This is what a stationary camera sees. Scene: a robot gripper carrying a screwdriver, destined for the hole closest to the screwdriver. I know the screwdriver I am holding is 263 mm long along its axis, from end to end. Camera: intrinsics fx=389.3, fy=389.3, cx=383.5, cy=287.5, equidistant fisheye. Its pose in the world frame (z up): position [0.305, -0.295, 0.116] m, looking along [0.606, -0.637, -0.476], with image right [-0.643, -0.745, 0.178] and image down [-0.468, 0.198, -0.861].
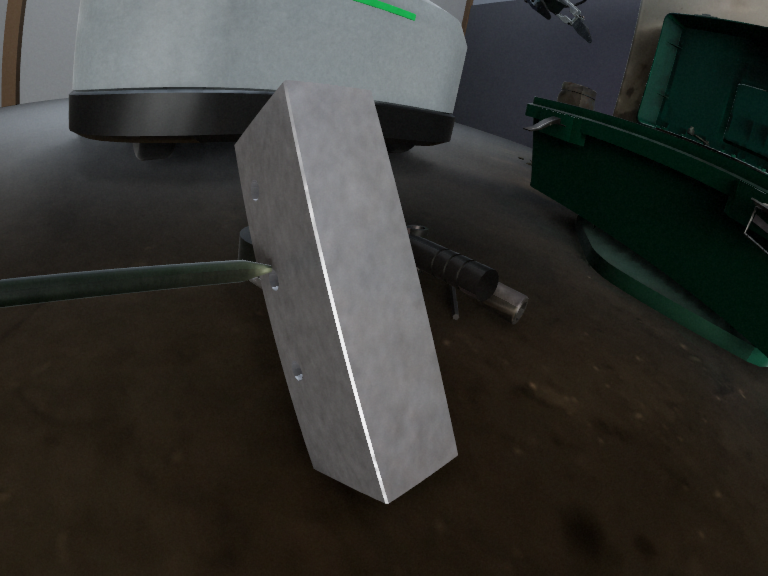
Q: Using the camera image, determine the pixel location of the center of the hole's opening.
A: (273, 279)
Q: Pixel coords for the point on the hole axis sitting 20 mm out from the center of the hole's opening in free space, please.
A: (210, 293)
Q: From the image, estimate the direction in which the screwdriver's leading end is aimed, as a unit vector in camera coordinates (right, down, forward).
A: [0.67, -0.09, 0.74]
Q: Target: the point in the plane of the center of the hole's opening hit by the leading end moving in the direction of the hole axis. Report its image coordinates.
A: (279, 267)
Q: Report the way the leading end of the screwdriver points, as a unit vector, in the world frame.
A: [0.06, -0.99, -0.16]
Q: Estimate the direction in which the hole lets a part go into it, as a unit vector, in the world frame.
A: [0.00, -1.00, 0.00]
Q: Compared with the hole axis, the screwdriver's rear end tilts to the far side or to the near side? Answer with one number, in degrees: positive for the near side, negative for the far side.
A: 8
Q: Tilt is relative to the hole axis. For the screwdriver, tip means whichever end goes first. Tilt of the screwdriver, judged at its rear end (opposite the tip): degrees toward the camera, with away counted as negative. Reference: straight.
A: 8°
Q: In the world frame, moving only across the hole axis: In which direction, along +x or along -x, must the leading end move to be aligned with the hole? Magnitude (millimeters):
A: +x, 3 mm
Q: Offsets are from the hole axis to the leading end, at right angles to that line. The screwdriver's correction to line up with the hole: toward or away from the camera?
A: Away
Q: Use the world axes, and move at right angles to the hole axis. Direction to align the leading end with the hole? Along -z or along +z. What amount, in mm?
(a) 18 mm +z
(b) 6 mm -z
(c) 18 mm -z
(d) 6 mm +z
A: b
